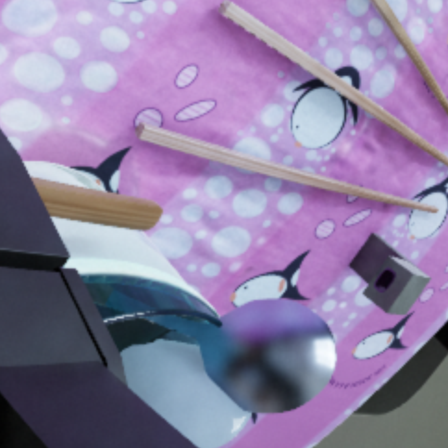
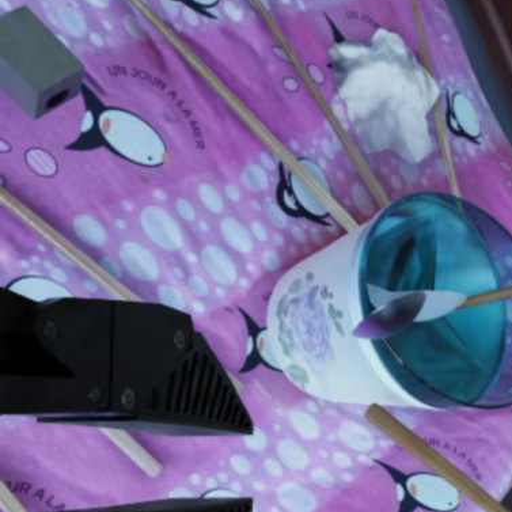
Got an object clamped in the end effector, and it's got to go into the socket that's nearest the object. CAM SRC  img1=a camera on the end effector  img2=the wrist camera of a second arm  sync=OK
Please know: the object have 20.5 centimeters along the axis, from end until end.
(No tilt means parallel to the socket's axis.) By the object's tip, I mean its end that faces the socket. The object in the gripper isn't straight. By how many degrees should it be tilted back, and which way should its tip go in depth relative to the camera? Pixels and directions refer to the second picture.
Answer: 5°, tip toward the camera
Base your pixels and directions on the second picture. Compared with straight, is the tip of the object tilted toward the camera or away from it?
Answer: The tip is tilted 5° away from the camera.
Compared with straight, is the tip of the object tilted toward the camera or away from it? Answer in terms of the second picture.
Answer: The tip is tilted 5° away from the camera.
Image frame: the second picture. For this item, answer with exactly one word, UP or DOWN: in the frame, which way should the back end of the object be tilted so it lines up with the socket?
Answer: DOWN
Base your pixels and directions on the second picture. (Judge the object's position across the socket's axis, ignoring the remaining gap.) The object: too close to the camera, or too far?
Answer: Too close
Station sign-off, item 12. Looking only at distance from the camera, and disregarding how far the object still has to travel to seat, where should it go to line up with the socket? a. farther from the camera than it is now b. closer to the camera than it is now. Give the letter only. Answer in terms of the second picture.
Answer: a
